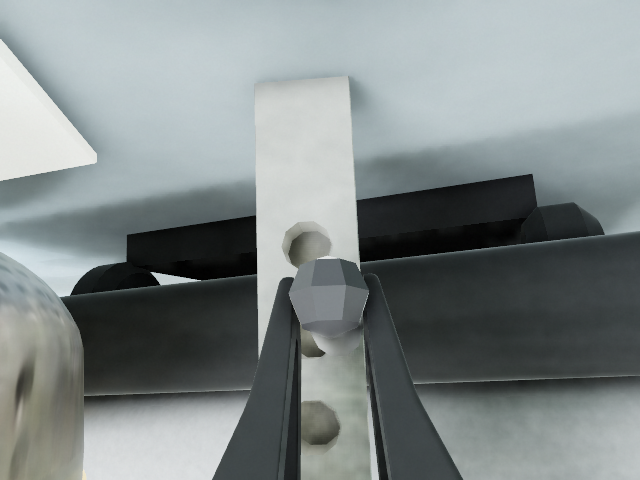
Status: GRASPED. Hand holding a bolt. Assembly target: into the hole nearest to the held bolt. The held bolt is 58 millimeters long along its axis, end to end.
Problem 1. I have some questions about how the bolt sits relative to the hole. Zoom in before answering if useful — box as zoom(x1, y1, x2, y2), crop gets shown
zoom(240, 280, 410, 450)
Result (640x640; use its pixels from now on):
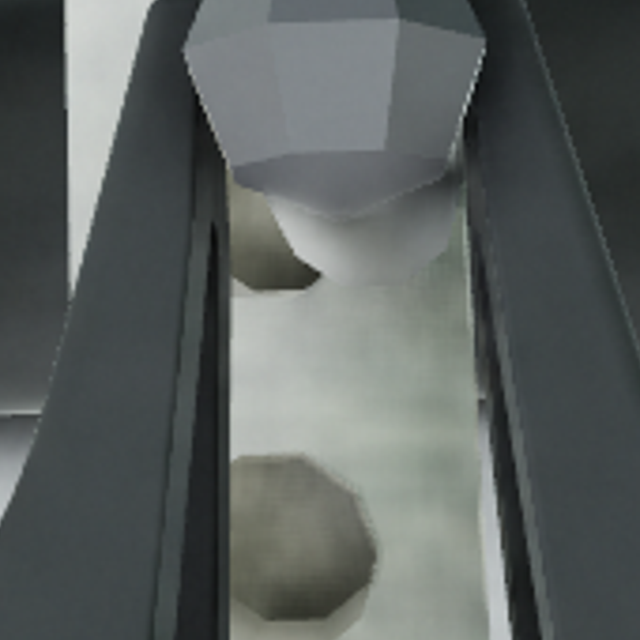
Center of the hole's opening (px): [262, 200]
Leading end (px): [368, 197]
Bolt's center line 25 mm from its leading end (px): [356, 137]
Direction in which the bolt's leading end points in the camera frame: [0.07, 0.35, 0.94]
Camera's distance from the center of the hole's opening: 17.5 cm
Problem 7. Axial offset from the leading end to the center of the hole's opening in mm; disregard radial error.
Unclear when looking along the axis: probably 0 to 12 mm. A look from the side would settle it.
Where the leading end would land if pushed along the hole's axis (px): [371, 197]
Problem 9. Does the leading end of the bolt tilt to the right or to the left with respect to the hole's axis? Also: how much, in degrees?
0 degrees
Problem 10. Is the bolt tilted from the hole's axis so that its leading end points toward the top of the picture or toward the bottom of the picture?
Down
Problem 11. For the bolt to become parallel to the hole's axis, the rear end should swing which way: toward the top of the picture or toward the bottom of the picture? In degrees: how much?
9 degrees down
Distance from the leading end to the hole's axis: 9.8 mm
